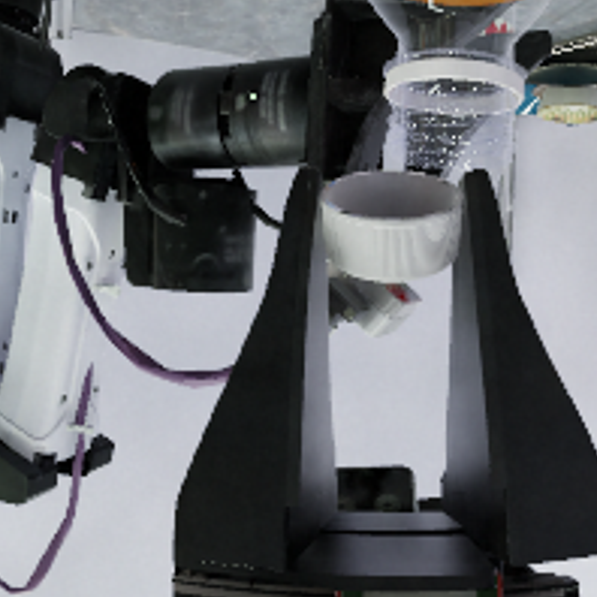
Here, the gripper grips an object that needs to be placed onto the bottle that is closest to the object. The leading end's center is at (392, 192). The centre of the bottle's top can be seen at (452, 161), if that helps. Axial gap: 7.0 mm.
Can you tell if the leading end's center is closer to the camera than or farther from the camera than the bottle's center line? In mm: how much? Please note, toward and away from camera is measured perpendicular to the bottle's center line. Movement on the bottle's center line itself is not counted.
Unclear from this view: somewhere between 10.0 mm closer and 6.0 mm farther. A closer look or another angle would help.
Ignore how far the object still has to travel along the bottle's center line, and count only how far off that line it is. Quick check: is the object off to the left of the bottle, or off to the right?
It's off to the left.
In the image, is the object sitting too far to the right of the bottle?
No
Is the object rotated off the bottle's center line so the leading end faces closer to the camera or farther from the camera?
closer
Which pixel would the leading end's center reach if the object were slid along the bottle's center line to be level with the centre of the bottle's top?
(394, 160)
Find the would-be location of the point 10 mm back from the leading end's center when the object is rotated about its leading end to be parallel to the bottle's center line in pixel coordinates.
(389, 240)
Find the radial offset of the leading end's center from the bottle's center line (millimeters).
12.4 mm
